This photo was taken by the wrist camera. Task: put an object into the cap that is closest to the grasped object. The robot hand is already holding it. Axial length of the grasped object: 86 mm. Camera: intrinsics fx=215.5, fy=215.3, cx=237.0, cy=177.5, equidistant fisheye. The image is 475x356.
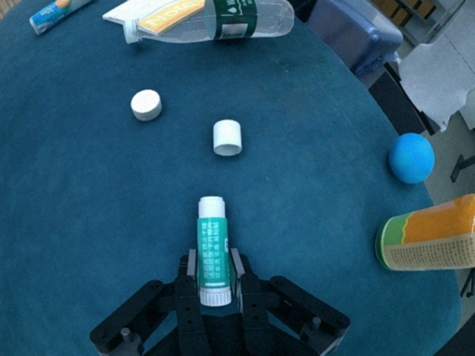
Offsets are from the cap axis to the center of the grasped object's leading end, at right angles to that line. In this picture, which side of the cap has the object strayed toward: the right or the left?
It has strayed toward the left.
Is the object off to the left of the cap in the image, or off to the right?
It's off to the left.
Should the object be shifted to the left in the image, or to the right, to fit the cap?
It should be shifted to the right.
